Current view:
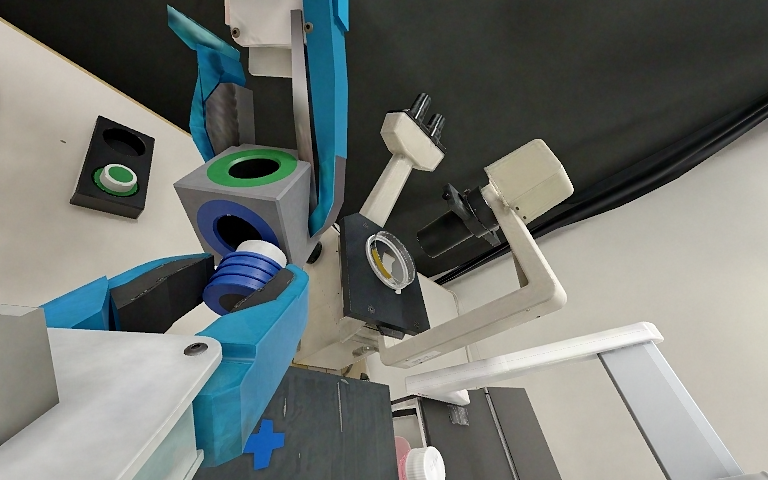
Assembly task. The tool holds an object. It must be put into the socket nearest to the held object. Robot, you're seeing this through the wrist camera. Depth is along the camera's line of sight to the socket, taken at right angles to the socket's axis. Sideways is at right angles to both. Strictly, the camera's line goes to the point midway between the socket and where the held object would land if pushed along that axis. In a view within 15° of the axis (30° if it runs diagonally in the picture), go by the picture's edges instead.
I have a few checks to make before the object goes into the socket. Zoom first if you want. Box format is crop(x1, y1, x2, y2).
crop(160, 160, 360, 360)
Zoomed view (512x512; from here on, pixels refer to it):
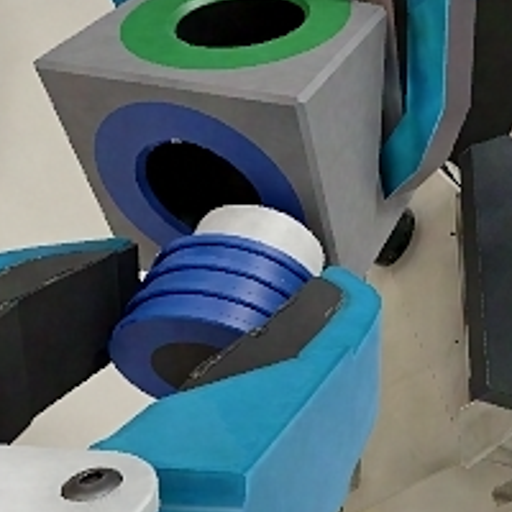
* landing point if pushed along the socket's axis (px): (270, 235)
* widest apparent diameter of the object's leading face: 129 px
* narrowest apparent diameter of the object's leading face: 75 px
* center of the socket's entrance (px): (200, 197)
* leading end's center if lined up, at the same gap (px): (191, 206)
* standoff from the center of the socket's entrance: 4.1 mm
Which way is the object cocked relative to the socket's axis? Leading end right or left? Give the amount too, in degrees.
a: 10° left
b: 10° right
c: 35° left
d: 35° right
a
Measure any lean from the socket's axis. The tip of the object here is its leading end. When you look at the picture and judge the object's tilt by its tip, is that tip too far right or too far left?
The tip is too far left.
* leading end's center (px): (263, 245)
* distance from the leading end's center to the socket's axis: 19.9 mm
